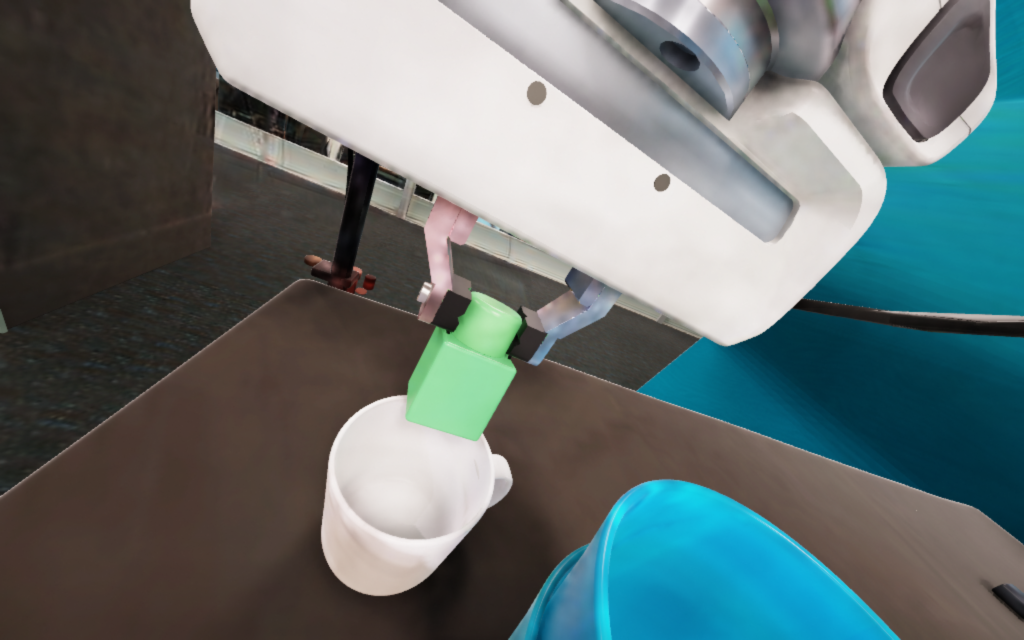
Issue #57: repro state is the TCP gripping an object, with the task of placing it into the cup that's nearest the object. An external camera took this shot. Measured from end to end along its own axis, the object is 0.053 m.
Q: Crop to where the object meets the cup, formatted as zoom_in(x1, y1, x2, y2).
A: zoom_in(200, 250, 590, 640)
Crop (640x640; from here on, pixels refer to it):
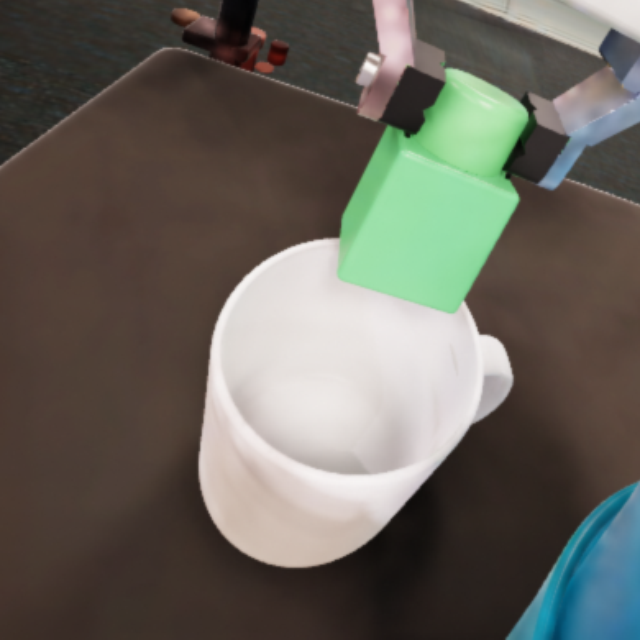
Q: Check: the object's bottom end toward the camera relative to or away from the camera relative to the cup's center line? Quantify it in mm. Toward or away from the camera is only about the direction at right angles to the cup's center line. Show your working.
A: Lower end at (395, 263), cup at (363, 339)
Gap along the axis ≈ 5.5 mm
Pushed straight in, it lands at (388, 277)
Its miss has a component of 66.1 px away from the camera
Scale that way ≈ 3.2 px/mm
Offset = 66.1 / 3.2 = 20.7 mm
So: Away, 20.7 mm
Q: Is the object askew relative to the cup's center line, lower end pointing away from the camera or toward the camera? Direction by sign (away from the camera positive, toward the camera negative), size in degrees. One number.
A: -16
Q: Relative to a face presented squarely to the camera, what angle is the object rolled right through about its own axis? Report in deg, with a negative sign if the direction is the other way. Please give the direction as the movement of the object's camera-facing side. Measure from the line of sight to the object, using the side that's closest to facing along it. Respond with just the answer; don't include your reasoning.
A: +17
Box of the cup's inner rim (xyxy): [222, 245, 478, 474]
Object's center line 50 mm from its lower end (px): (482, 99)
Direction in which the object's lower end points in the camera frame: [-0.47, 0.87, 0.16]
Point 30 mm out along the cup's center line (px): (404, 249)
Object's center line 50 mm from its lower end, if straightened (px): (464, 110)
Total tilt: 16°
